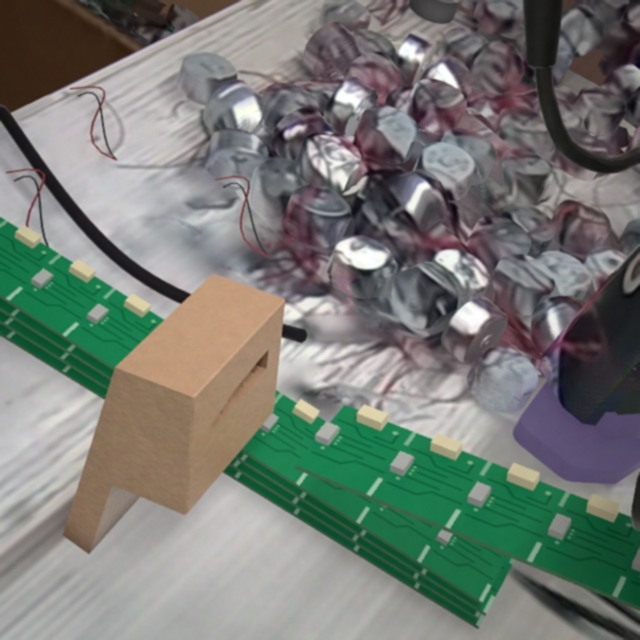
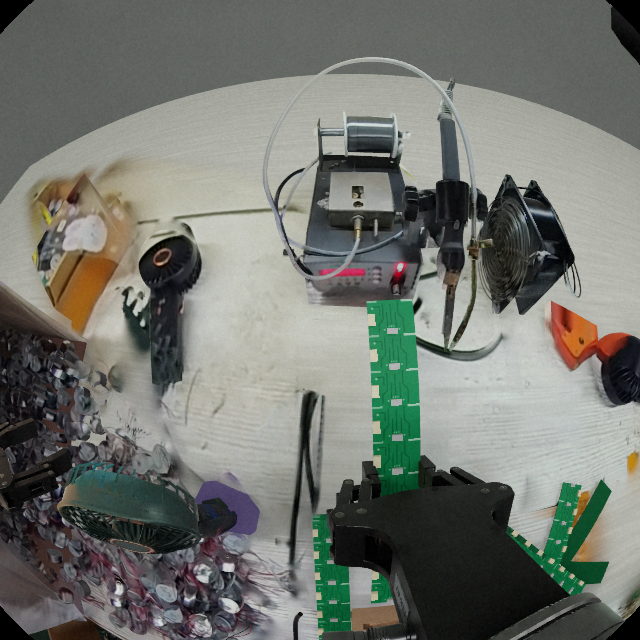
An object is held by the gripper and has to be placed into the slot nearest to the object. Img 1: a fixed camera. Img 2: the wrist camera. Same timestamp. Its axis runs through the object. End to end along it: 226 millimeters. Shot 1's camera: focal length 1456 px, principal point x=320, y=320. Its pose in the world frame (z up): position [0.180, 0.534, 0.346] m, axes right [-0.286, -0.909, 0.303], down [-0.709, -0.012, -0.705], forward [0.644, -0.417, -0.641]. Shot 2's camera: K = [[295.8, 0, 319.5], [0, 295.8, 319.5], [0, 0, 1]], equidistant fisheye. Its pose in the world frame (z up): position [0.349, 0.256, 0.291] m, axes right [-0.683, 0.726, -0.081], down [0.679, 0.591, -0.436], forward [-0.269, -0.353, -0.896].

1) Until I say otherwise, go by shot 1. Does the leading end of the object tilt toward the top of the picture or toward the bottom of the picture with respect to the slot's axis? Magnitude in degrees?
1° up

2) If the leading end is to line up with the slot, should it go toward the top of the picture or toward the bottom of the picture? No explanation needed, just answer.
Up

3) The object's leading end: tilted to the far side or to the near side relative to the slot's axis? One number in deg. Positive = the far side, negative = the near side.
2

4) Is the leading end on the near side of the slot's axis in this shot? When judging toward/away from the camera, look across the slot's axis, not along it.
Yes

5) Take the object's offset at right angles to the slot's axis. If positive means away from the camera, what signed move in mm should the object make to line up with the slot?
+2 mm
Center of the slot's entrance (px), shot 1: x=240, y=389
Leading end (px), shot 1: x=320, y=432
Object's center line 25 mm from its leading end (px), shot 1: x=402, y=465
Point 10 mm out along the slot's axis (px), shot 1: x=271, y=401
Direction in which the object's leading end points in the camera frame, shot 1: [-0.89, -0.32, 0.33]
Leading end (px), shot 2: x=391, y=602
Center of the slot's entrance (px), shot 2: x=385, y=624
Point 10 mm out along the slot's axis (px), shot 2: x=385, y=617
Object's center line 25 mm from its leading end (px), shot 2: x=393, y=579
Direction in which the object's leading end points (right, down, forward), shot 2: [0.03, 0.98, -0.20]
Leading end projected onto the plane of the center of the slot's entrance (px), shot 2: x=390, y=623
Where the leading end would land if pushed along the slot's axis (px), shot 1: x=233, y=399
